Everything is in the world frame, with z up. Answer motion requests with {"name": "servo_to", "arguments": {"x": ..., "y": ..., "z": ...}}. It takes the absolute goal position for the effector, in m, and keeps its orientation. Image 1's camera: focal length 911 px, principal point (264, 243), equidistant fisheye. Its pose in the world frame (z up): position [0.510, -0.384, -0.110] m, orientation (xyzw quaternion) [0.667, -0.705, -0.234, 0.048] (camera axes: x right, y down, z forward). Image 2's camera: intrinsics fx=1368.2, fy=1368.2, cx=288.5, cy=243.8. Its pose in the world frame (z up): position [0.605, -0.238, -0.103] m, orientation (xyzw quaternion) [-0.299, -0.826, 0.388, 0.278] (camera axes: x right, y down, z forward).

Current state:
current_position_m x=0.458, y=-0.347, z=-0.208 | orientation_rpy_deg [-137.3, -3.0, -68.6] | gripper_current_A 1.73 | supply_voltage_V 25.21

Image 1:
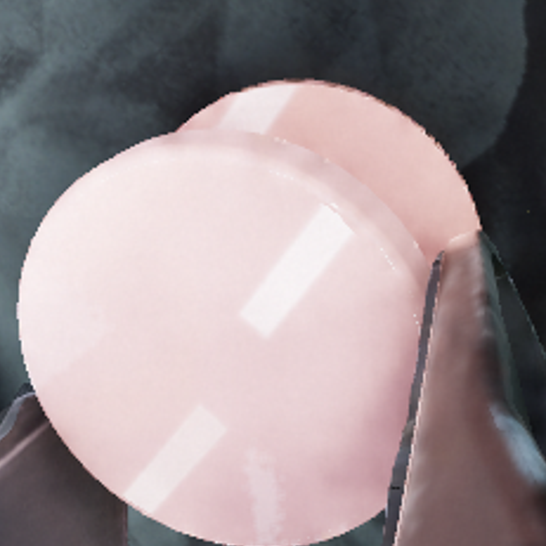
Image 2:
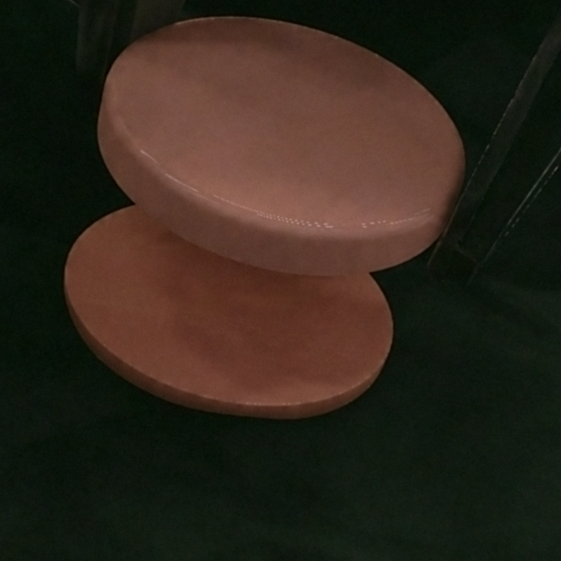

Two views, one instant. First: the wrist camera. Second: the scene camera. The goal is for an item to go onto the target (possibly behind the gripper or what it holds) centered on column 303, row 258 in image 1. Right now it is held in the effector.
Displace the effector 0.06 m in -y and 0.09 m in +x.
{"name": "servo_to", "arguments": {"x": 0.548, "y": -0.407, "z": -0.208}}

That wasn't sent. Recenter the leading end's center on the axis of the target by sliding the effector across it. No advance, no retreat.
{"name": "servo_to", "arguments": {"x": 0.457, "y": -0.350, "z": -0.208}}

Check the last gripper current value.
1.73 A
